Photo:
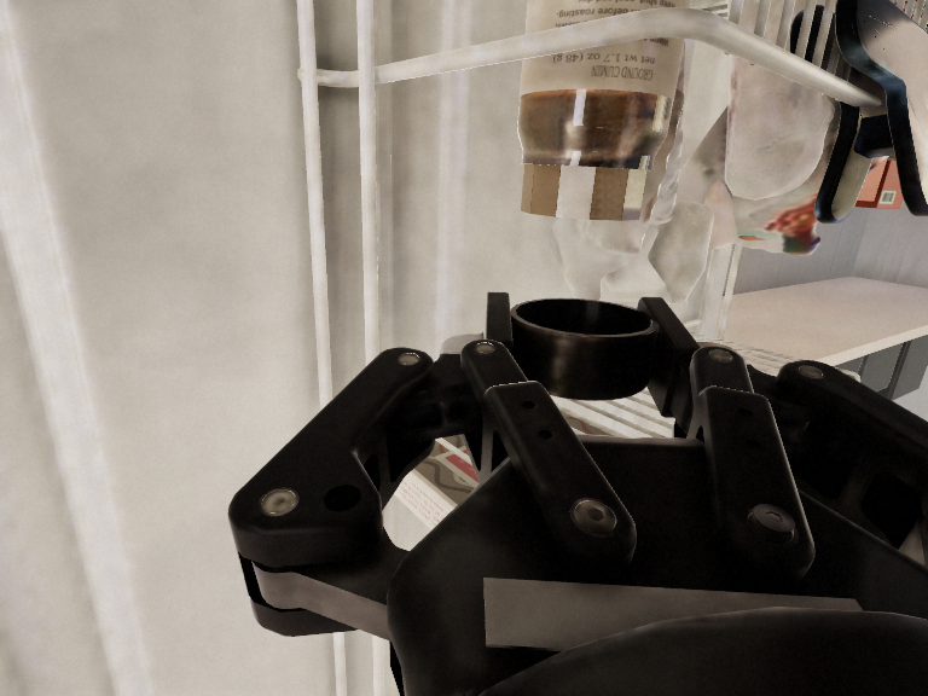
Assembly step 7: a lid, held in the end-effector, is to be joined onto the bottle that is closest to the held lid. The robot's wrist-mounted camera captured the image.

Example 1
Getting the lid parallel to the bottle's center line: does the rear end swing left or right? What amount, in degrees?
Left, 1°

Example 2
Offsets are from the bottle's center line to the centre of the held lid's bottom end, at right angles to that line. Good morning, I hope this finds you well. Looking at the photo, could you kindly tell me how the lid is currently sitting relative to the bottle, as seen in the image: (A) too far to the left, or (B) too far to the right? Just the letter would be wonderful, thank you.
B

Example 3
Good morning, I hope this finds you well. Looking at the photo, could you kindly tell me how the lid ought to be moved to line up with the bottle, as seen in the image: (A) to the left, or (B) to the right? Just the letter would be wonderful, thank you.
A

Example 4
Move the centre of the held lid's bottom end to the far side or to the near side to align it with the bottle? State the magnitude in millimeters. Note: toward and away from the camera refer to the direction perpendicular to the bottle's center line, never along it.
Unclear from this view: probably between 15.0 mm to the far side and 40.0 mm to the far side. I'd look again from closer, or from another side.
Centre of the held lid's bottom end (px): (582, 314)
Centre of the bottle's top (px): (579, 214)
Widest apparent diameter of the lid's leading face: 150 px
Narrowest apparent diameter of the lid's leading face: 38 px
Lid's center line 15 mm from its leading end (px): (577, 361)
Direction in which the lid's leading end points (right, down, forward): [0.03, -0.94, -0.33]
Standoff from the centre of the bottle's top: 27.6 mm
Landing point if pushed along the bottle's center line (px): (594, 221)
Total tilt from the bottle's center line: 1°
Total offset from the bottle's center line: 23.8 mm
